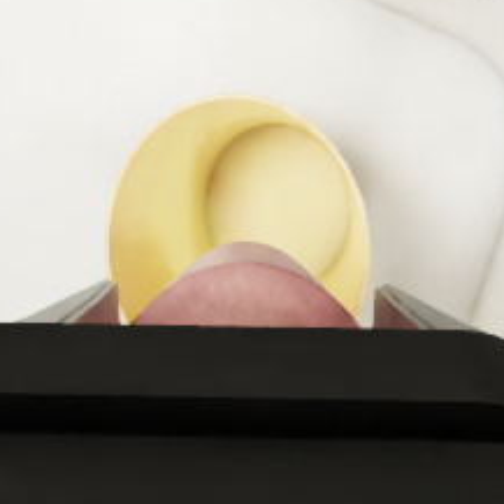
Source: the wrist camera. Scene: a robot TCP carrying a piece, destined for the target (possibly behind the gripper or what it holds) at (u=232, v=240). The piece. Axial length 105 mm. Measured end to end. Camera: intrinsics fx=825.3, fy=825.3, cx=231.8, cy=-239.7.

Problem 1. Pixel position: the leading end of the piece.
(246, 343)
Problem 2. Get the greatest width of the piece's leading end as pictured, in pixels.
215 px
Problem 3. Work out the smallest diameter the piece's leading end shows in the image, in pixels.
176 px
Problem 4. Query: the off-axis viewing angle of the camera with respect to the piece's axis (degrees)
7 degrees
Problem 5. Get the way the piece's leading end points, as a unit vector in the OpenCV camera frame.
[0.02, 0.48, 0.88]
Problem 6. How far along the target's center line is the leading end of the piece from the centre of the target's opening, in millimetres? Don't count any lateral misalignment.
18.5 mm
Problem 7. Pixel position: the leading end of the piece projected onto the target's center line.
(217, 252)
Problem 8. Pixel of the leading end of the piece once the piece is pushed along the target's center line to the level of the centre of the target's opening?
(259, 323)
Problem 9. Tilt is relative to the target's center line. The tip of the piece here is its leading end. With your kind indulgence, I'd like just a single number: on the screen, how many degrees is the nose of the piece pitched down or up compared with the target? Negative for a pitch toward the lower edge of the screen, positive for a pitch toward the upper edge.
-8°
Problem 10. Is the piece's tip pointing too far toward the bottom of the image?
Yes
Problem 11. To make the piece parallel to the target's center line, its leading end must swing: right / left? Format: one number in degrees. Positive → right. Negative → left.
+11
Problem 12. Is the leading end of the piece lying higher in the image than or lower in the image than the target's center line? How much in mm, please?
Lower, 19.4 mm
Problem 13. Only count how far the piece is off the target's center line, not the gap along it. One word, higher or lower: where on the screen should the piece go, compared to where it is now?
higher
